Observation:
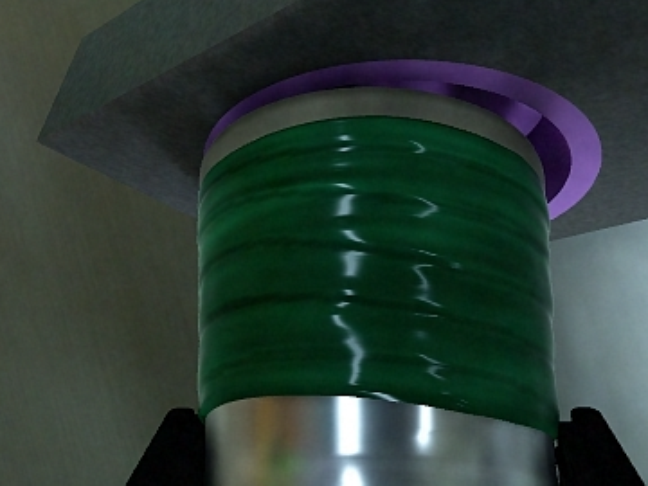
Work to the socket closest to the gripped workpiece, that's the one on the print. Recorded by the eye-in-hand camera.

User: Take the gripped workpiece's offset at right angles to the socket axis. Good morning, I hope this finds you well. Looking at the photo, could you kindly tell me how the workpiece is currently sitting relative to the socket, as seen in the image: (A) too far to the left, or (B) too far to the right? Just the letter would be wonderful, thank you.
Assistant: A

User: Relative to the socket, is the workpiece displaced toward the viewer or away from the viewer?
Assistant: Toward the viewer

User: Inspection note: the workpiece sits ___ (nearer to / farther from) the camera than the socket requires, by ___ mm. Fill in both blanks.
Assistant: Nearer to, 3.6 mm
